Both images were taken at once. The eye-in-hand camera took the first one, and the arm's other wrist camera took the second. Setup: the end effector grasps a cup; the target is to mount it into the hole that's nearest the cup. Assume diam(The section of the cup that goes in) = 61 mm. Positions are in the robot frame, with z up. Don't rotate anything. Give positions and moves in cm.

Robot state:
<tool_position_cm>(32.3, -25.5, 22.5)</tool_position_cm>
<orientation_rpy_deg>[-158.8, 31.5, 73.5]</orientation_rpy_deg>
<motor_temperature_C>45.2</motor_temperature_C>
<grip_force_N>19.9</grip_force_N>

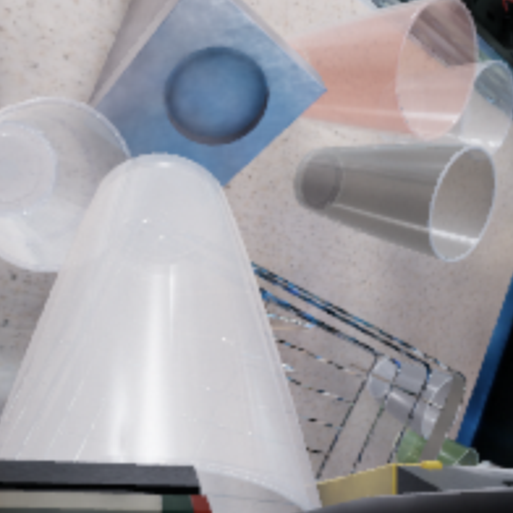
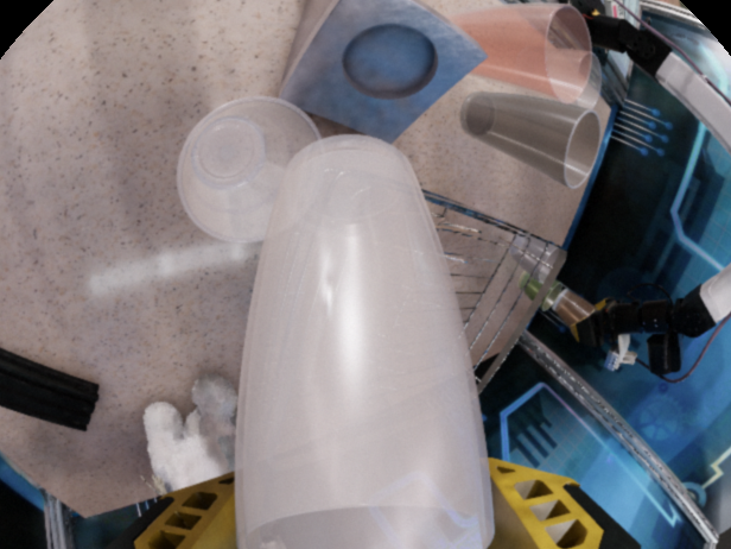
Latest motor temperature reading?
45.2 C

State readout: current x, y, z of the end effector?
(32.3, -25.5, 22.5)

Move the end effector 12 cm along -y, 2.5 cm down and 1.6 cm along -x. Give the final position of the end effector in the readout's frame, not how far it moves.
(30.7, -37.5, 20.0)
